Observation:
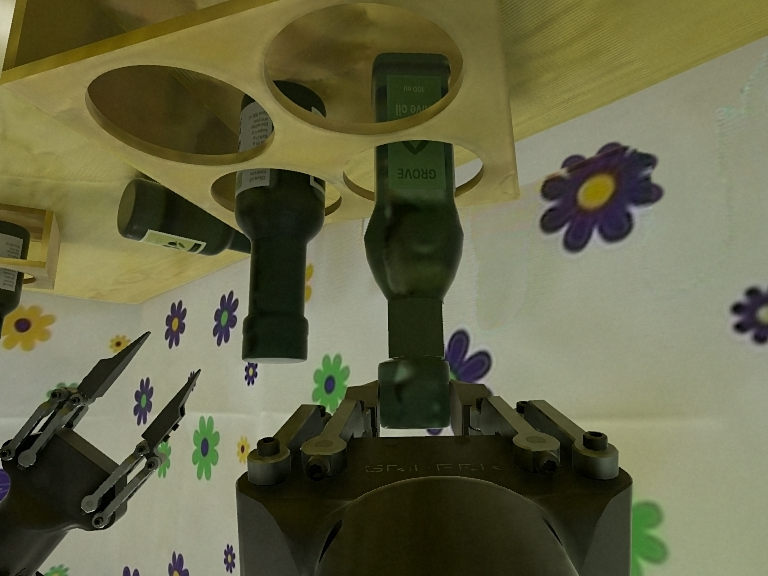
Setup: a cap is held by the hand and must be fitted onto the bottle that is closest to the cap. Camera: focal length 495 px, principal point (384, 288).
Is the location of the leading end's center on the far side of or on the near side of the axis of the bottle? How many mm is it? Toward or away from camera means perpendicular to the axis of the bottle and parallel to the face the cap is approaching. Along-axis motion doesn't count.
Unclear from this view: somewhere between 11.0 mm to the near side and 8.0 mm to the far side. A closer look or another angle would help.

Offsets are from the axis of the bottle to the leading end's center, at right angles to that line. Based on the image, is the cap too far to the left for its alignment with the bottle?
Yes

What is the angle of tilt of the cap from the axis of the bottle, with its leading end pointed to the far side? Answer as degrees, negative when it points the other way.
-1
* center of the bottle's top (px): (417, 358)
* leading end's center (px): (413, 360)
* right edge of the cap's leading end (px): (448, 360)
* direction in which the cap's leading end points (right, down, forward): [-0.02, -0.97, 0.23]
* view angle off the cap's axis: 85 deg
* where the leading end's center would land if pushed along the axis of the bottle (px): (413, 358)
